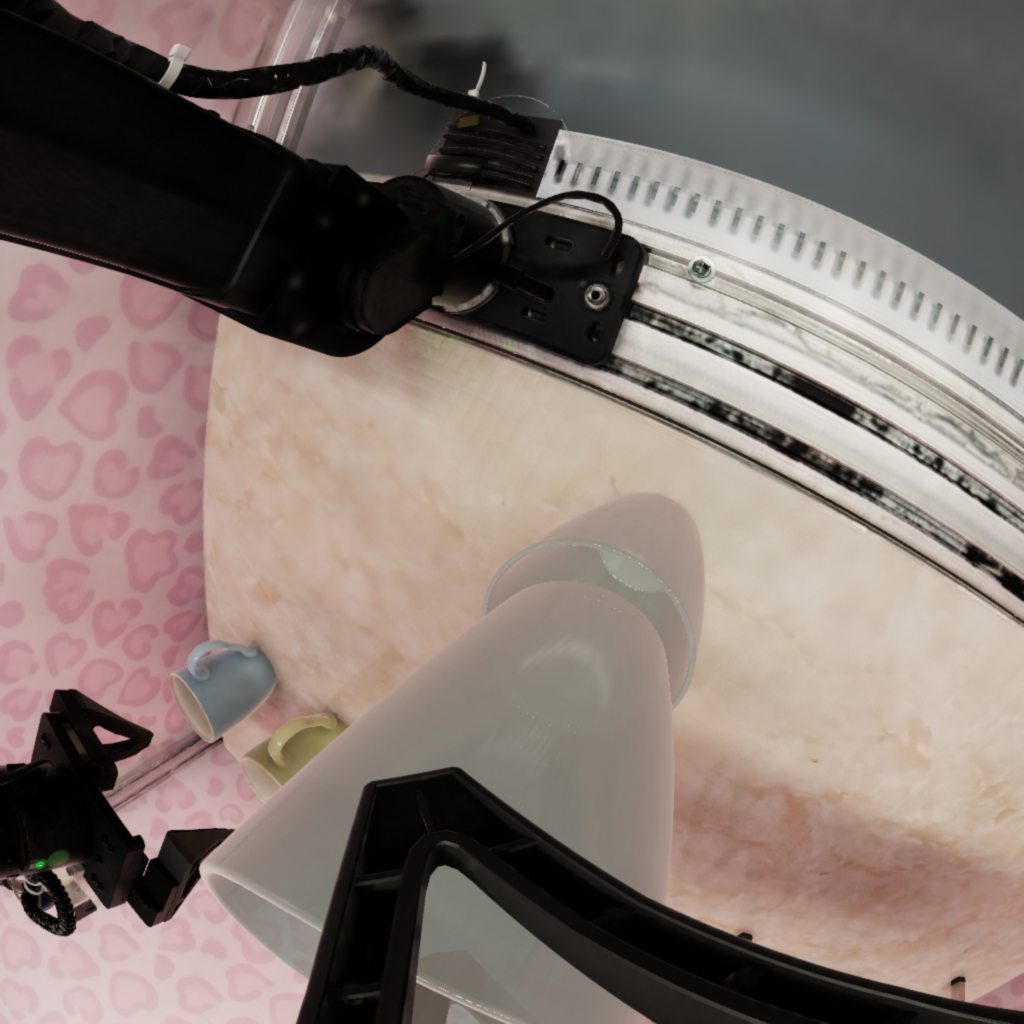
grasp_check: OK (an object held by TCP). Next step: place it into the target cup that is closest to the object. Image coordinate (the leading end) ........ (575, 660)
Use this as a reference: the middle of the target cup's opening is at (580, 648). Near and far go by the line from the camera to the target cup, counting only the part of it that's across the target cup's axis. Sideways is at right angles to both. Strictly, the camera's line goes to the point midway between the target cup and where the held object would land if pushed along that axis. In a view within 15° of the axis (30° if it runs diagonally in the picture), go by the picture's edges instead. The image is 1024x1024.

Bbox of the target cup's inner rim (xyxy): [485, 545, 688, 732]
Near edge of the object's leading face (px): (620, 593)
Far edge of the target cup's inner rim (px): (536, 711)
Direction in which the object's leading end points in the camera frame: [0.35, -0.32, 0.88]
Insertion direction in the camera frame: [0.45, -0.26, 0.86]
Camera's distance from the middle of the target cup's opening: 17.7 cm
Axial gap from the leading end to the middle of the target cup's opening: 17 mm
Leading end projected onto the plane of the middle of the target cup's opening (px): (591, 636)
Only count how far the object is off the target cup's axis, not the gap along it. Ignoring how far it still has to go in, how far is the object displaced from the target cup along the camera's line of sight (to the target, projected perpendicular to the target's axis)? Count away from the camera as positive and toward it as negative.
-7 mm
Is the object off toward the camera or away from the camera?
toward the camera
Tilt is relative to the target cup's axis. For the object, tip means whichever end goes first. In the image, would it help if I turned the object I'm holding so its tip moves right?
Yes
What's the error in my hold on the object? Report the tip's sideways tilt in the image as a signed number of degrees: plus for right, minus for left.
-6°
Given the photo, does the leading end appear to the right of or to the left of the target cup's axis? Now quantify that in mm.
1 mm right
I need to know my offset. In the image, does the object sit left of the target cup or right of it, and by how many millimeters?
Right of it, 1 mm
